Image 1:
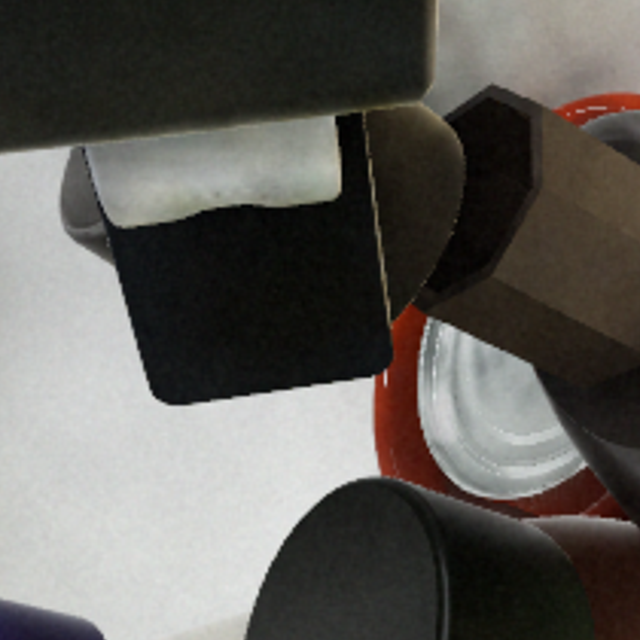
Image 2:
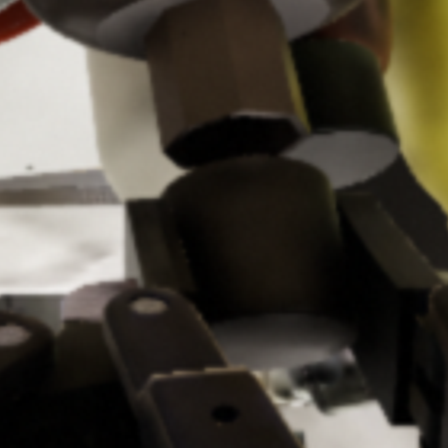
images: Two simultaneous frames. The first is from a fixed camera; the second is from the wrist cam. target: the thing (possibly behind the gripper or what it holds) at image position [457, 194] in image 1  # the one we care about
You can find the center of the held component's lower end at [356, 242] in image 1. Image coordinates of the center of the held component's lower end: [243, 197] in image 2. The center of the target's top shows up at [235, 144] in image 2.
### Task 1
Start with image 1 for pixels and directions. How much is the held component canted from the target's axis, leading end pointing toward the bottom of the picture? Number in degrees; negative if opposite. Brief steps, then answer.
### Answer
Leading end at [356, 242]
10 mm back along its center line: [282, 192]
If it were straight, that would be at [276, 204]
The difference has a component of 12.9 px toward the top of the picture
At about 10.26 px/mm, that's 12.9 / 10.26 = 1.3 mm
Its rear end leans asin(1.3 / 10) = 7° that way, so its leading end points toward the bottom of the picture
So: +7
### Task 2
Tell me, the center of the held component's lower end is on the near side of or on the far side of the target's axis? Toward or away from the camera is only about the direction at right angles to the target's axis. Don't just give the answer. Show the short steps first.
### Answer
Image 1: leading end at [356, 242], target at [457, 194]
Image 2: leading end at [243, 197], target at [235, 144]
Let g be the gap along the axis, d the offset away from image 1's camera, and s the offset downward in image 1
s ≈ 9.0 mm
In image 1 it looks 6.7 mm out along the axis: 0.84 g + 0.54 d - 0.02 s = 6.7
In image 2 it looks -0.5 mm across the axis (right is positive): -0.95 d + 0.3 s = -0.5
Solving: g = 6.0 mm, d = 3.4 mm
So: Far side
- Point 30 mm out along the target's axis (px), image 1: [209, 61]
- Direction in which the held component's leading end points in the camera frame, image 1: [0.72, 0.49, 0.50]
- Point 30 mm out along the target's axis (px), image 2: [271, 320]
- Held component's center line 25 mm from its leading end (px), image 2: [263, 336]
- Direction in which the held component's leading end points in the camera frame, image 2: [-0.01, -0.82, 0.58]
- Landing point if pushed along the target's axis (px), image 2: [236, 165]
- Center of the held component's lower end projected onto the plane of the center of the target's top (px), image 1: [401, 265]
